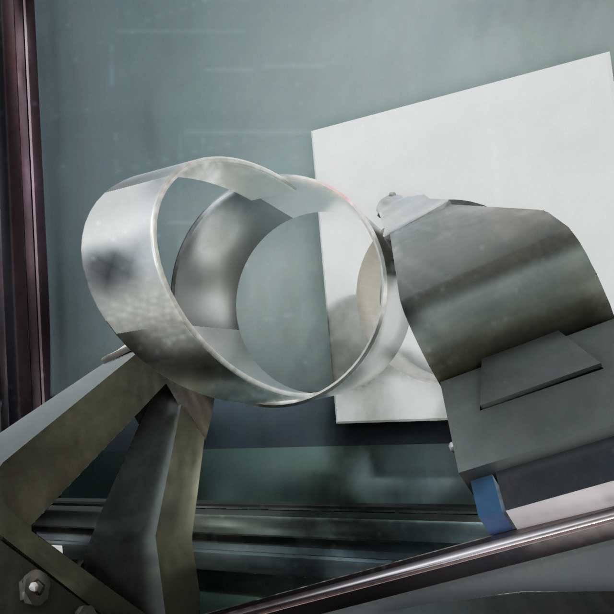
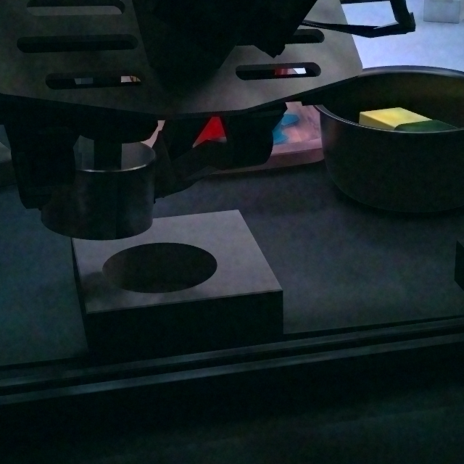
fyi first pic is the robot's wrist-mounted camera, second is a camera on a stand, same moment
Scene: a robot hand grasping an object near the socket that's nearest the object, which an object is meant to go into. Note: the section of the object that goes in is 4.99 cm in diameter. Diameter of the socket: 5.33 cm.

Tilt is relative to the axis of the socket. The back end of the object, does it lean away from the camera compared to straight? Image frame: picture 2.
Yes
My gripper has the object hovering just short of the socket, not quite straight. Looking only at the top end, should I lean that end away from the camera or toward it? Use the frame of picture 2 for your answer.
Toward the camera.
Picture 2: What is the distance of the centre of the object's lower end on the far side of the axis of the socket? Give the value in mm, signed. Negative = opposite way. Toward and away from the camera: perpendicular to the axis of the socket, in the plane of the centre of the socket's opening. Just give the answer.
-3.9
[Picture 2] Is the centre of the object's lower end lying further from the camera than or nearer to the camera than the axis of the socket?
Nearer
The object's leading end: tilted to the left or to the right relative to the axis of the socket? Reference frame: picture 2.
Left
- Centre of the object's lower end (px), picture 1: (318, 301)
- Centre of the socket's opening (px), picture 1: (443, 291)
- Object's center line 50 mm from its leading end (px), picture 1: (231, 279)
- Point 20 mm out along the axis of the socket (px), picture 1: (425, 286)
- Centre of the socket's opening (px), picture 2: (159, 266)
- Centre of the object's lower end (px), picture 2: (97, 218)
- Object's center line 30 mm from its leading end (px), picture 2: (99, 155)
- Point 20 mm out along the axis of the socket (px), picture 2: (157, 227)
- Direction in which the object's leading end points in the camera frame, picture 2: [-0.07, 0.92, 0.37]
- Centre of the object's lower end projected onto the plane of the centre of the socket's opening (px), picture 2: (101, 274)
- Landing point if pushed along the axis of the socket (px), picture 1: (355, 306)
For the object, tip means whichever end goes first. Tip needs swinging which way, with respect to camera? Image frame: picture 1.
Toward the camera.
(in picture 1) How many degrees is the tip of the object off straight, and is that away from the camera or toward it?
5°, away from the camera
